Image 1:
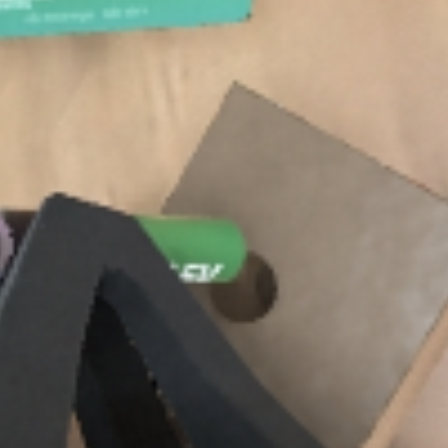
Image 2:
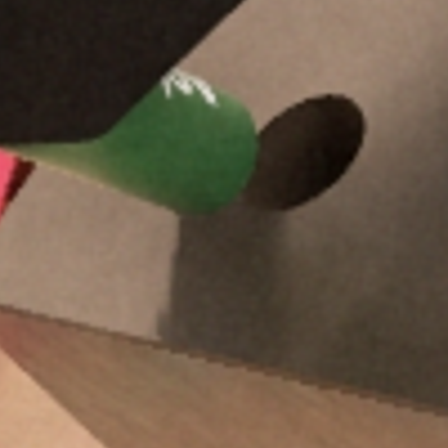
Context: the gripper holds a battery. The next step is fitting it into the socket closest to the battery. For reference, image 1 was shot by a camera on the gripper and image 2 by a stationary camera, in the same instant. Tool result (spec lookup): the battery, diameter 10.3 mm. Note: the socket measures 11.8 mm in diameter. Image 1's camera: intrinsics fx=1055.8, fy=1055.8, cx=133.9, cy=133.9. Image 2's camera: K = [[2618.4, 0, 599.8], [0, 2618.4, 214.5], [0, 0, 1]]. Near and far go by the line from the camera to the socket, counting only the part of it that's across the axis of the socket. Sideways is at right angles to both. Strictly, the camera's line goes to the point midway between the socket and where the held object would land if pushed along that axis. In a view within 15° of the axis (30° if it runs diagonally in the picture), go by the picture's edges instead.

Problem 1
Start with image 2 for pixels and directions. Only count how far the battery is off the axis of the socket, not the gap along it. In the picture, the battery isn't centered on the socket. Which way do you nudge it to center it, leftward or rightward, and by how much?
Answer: Rightward, 5.8 mm
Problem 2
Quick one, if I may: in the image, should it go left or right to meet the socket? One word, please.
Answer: right
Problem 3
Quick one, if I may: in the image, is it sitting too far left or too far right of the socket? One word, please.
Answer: left
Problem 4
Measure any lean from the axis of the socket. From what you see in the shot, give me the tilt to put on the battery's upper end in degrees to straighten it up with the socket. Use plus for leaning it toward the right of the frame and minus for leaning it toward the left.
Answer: 14.1°
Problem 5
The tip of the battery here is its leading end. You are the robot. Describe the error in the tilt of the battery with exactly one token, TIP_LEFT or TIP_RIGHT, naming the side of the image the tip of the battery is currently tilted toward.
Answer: TIP_RIGHT
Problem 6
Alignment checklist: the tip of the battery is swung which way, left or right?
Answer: right
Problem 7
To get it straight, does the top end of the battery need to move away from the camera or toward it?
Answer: Away
